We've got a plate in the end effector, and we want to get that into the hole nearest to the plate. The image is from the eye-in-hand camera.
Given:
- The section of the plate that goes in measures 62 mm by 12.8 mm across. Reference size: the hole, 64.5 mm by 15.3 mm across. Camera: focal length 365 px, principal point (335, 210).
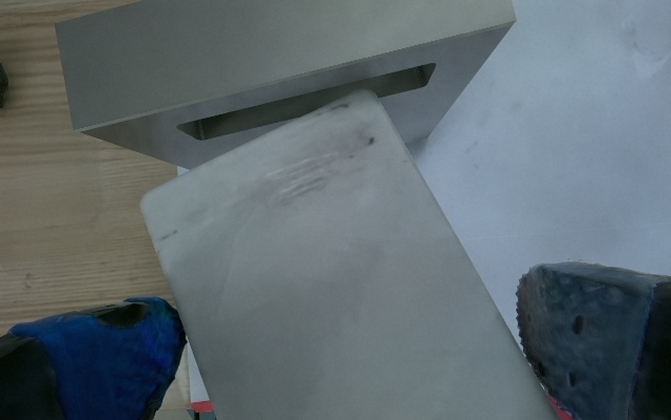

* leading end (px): (259, 145)
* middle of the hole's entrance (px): (307, 105)
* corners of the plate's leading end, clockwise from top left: (134, 192), (368, 79), (367, 105), (163, 204)
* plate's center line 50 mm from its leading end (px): (346, 334)
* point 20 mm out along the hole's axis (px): (324, 180)
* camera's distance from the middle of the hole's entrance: 9.7 cm
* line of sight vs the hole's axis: 70 degrees
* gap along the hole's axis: 7.9 mm
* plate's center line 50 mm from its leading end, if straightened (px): (301, 343)
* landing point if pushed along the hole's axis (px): (253, 115)

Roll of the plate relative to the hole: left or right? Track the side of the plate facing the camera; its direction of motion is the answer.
right

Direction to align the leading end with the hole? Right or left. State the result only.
right

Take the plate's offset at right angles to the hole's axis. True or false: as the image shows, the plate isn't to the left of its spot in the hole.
False

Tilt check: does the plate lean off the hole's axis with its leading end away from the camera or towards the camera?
away

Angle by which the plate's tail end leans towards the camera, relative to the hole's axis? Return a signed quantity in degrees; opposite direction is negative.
11
